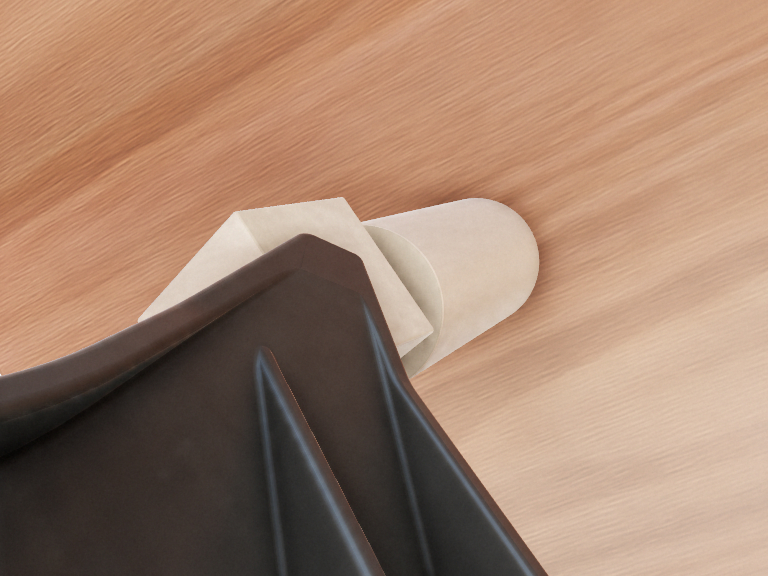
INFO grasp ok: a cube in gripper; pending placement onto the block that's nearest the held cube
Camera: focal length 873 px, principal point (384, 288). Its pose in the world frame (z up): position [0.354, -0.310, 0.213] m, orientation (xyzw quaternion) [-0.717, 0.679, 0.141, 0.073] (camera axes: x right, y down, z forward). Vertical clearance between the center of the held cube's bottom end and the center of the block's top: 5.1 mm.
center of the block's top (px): (360, 309)
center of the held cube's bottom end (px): (336, 309)
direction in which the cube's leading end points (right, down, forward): [0.53, -0.17, 0.83]
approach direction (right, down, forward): [0.30, -0.09, 0.95]
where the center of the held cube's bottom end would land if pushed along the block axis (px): (345, 306)
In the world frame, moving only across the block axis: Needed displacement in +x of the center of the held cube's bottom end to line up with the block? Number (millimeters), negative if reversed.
-0.3
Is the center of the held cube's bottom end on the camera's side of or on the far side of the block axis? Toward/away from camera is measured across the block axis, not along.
far side
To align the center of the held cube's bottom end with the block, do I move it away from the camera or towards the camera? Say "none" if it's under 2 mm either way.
towards
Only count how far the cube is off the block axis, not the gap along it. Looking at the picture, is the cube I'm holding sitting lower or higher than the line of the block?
higher
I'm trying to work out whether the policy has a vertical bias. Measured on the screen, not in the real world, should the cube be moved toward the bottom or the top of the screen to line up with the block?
Bottom
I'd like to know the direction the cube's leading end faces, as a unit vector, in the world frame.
[0.10, -0.25, -0.96]
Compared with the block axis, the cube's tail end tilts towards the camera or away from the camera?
away
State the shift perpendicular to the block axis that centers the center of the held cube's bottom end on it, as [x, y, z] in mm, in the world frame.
[-0.3, -3.0, 0.0]
